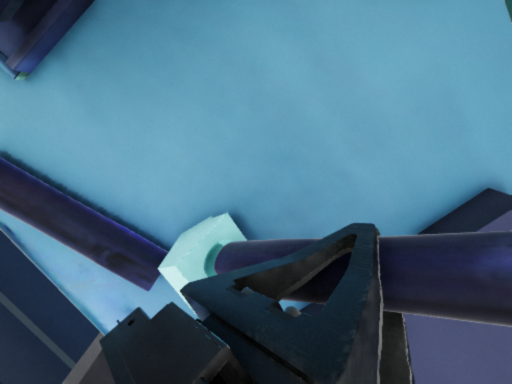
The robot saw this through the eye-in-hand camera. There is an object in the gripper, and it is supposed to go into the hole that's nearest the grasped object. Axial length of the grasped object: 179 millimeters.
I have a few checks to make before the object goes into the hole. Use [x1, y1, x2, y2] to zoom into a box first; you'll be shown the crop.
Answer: [200, 74, 510, 384]
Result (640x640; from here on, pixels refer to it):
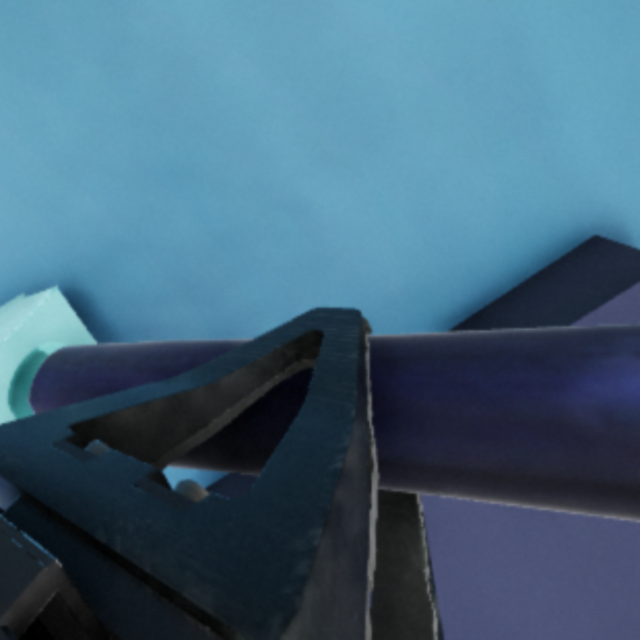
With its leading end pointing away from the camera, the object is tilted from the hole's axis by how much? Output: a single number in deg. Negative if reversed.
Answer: -5
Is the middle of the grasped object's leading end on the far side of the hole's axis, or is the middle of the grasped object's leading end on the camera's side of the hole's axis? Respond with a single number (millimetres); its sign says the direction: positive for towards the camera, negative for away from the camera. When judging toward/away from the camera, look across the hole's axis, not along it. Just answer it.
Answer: 0.2
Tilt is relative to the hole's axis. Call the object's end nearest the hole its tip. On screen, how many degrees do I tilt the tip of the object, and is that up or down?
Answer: 6°, down
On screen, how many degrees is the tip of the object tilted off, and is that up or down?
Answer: 6°, up
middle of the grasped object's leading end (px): [66, 397]
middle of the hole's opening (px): [56, 399]
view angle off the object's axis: 44°
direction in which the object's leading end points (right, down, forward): [-0.75, 0.16, 0.64]
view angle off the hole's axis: 37°
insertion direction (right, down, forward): [-0.68, 0.27, 0.68]
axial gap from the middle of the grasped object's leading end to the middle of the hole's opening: 5.8 mm
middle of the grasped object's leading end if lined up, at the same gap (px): [66, 397]
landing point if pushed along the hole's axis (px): [55, 399]
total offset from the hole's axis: 0.2 mm
